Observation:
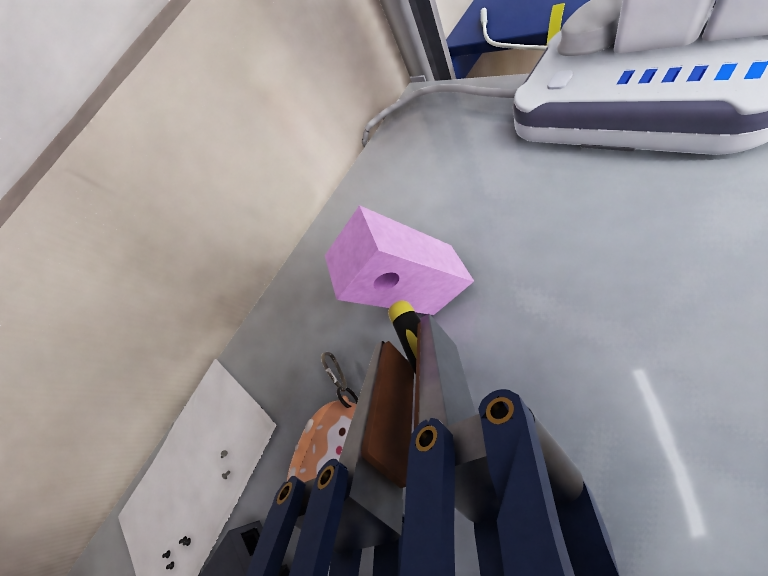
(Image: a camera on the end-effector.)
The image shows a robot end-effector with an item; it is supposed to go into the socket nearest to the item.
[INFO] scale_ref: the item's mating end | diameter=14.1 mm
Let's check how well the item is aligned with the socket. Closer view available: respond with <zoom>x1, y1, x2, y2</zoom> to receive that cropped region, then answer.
<zoom>330, 250, 450, 370</zoom>
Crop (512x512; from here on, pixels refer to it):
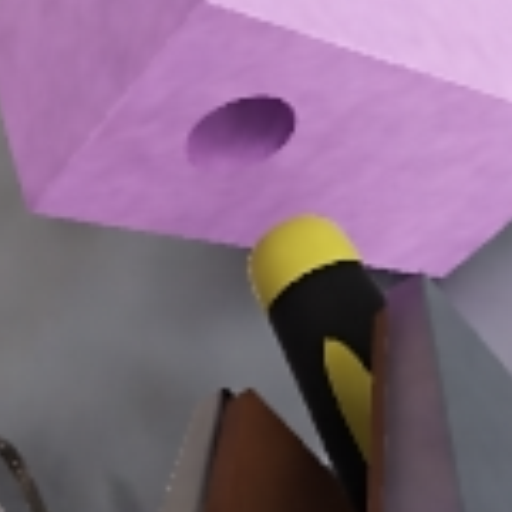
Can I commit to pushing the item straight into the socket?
No. Swing the item's tail end 6 degrees left and 2 degrees toward the camera, pivoting on its leading end. Move the item 4 mm toward the camera. Then slide it straight in.
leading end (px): (283, 234)
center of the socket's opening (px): (241, 135)
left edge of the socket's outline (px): (186, 158)
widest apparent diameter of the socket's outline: 117 px
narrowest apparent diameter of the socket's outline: 67 px
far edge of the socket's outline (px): (253, 165)
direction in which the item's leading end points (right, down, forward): [-0.42, -0.74, 0.52]
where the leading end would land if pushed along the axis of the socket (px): (248, 149)
